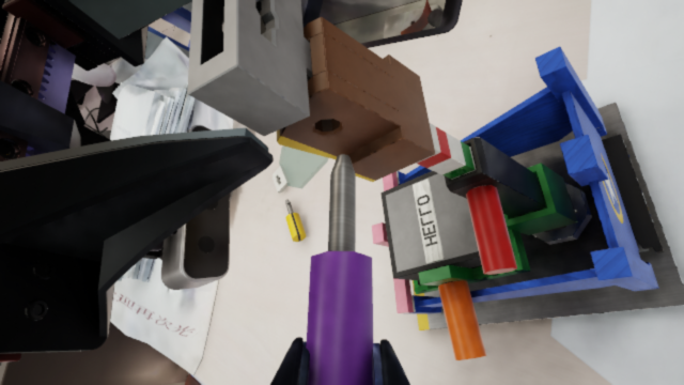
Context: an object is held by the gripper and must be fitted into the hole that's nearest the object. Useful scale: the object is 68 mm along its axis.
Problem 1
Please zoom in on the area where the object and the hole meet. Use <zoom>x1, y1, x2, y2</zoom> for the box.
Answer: <zoom>240, 70, 430, 260</zoom>
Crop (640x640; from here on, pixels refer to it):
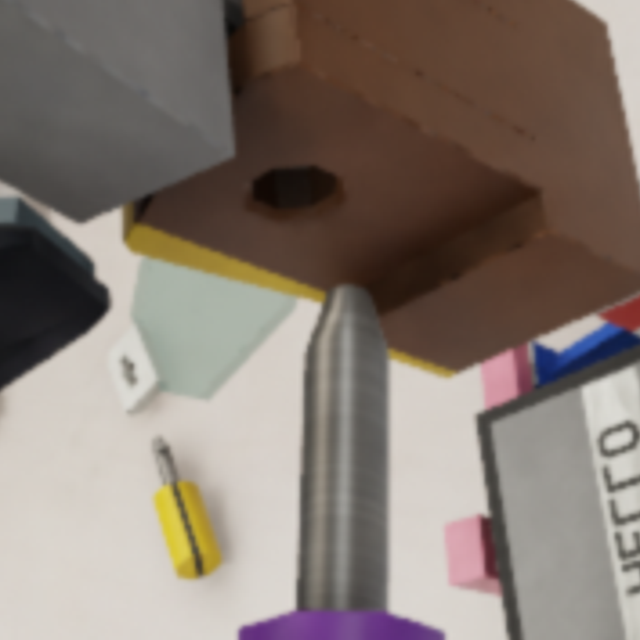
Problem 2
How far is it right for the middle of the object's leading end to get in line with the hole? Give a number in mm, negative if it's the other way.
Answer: -4
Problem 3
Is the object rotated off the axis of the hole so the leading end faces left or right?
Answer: Right
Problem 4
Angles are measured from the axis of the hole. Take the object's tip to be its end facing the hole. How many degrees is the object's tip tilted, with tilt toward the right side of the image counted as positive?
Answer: 6°
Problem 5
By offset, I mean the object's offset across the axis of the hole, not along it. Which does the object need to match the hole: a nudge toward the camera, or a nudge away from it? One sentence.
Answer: It needs a nudge away from the camera.
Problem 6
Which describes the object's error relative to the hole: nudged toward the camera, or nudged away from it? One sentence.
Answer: It's nudged toward the camera.
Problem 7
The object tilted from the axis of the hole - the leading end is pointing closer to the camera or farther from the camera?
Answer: Farther
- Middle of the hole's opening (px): (294, 193)
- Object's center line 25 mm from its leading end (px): (343, 575)
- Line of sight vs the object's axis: 59°
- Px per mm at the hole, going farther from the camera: 5.9
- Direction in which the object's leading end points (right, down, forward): [0.02, -0.90, 0.44]
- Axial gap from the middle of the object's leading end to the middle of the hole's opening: 11 mm
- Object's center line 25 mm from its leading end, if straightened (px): (380, 581)
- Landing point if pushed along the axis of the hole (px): (335, 180)
